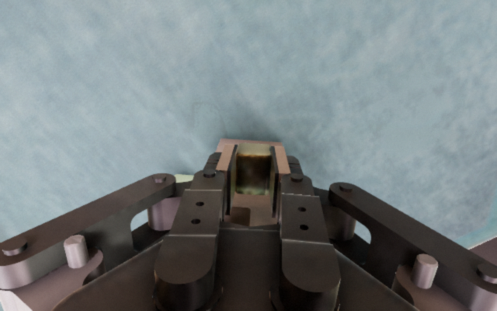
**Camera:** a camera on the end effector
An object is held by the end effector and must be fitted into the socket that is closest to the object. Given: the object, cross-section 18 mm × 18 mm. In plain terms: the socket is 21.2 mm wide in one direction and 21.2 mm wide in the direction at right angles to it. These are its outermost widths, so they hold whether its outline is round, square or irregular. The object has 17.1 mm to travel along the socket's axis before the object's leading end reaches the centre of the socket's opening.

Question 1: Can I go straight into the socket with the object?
No. Shift the object 11 mm to the left and 4 mm toward the viewer. Then slide it straight in.
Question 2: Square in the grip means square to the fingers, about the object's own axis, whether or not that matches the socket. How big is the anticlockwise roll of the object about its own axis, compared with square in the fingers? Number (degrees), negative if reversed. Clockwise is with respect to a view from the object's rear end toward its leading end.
-0.7
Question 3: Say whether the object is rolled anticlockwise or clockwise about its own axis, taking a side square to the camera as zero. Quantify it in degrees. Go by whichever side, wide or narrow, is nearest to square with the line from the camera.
0.7° clockwise
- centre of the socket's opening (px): (231,216)
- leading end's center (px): (252,187)
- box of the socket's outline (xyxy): [209, 205, 250, 228]
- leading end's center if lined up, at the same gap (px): (232,189)
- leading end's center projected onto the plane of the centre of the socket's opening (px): (250,213)
